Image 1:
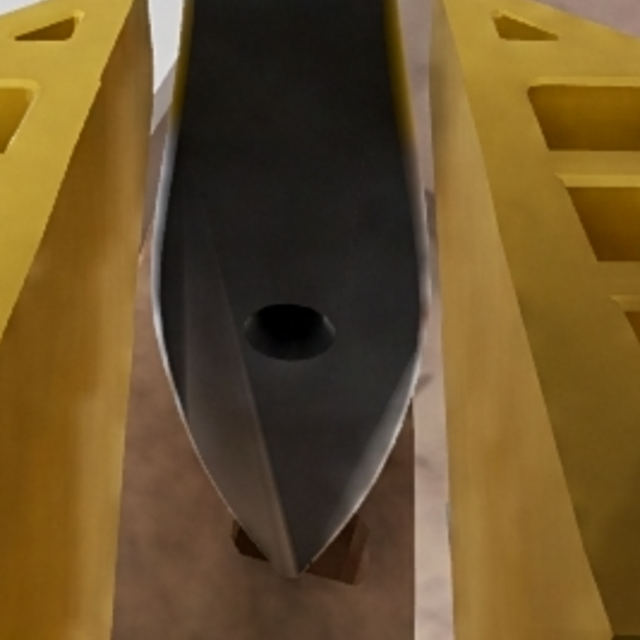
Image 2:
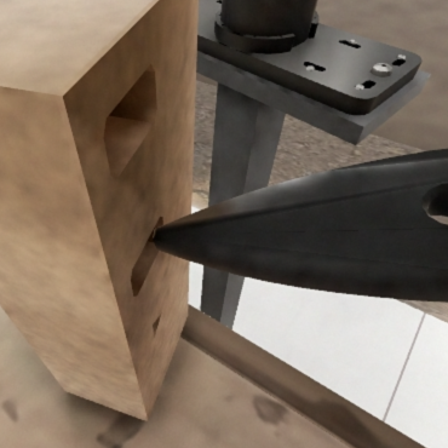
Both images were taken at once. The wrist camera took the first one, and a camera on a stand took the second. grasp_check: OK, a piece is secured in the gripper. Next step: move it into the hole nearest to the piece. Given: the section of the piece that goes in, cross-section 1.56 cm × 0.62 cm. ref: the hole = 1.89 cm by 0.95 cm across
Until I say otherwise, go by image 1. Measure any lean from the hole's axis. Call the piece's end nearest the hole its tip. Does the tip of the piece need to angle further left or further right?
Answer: Further left
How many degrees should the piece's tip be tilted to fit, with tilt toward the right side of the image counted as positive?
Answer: -9°
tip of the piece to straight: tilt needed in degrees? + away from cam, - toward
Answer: -14°
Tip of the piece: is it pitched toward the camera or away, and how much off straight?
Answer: Away, 14°
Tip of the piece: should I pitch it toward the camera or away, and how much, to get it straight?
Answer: Toward, 14°
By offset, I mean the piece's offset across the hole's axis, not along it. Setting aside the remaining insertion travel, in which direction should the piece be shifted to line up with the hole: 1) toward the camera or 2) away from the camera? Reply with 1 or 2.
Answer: 2
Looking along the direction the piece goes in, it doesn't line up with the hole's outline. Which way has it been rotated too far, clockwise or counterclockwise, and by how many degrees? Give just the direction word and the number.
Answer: counterclockwise 4
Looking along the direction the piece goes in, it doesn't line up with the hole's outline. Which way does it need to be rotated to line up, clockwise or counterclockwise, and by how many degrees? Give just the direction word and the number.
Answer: clockwise 4
